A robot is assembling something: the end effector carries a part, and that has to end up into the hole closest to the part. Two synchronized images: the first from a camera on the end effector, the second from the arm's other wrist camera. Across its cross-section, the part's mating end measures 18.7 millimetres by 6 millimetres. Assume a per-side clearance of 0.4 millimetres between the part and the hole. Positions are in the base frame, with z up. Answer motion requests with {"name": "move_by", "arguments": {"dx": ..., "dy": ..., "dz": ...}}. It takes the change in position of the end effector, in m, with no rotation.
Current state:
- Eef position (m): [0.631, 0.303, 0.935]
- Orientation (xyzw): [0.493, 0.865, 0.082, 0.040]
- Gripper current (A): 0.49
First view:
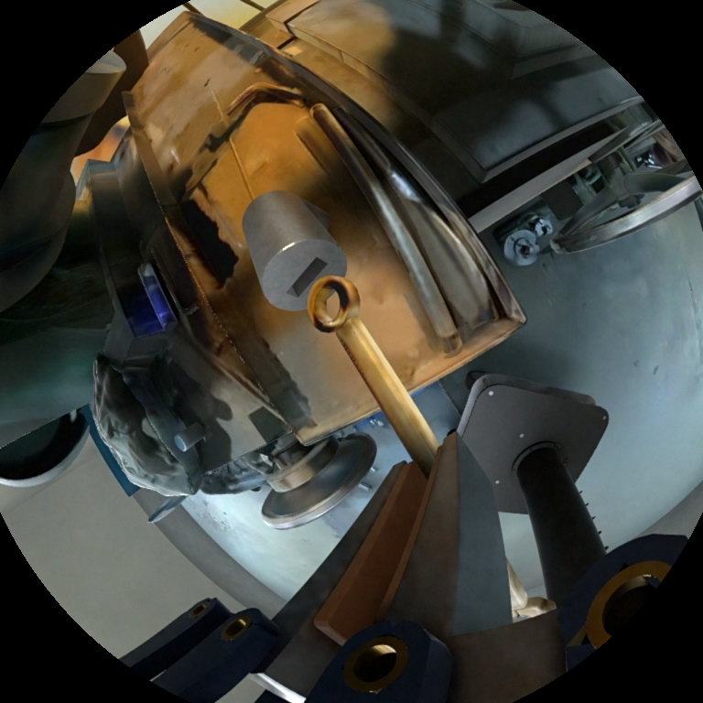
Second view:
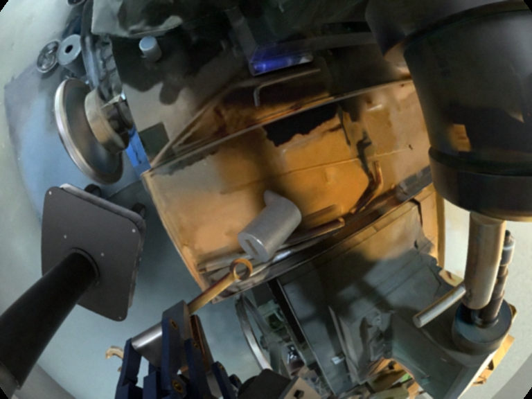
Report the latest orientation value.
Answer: [0.493, 0.865, 0.082, 0.040]
